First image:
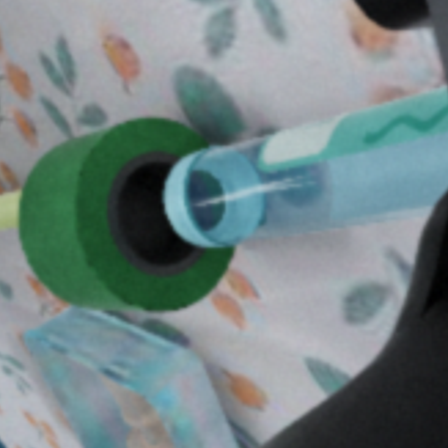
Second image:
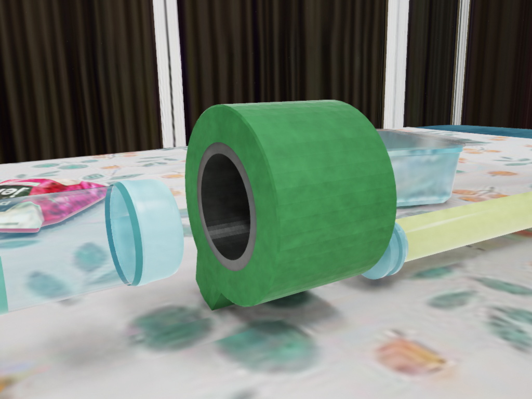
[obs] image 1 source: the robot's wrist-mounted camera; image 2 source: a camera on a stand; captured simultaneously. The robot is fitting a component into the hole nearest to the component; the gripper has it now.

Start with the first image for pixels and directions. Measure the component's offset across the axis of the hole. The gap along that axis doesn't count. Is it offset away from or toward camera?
Away
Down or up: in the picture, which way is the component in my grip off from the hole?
up
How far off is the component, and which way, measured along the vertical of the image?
2.3 mm toward the top
